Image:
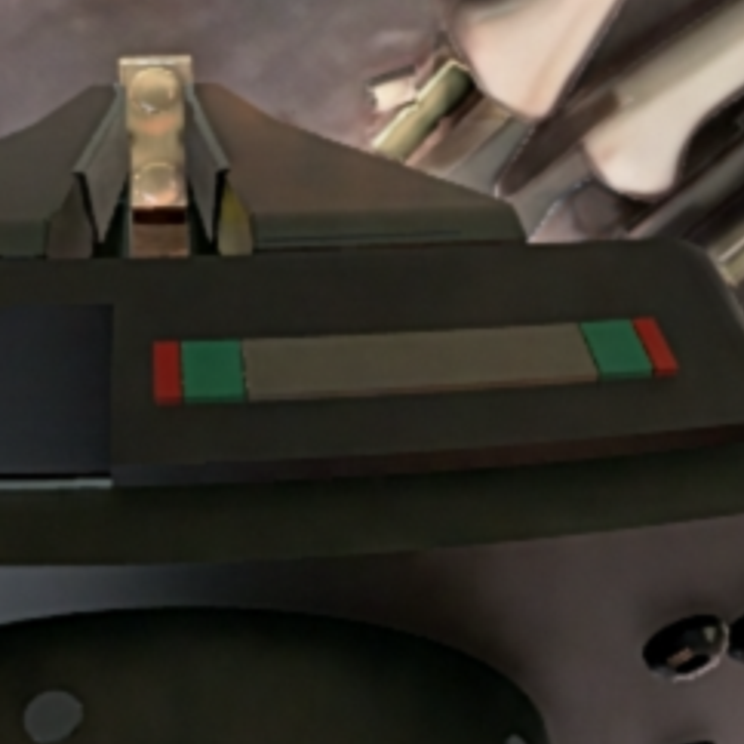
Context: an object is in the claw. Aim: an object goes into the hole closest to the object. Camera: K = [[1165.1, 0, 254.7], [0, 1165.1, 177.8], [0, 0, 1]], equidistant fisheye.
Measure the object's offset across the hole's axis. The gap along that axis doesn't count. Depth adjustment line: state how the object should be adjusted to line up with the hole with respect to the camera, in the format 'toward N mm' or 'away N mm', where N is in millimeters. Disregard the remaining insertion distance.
away 5.3 mm
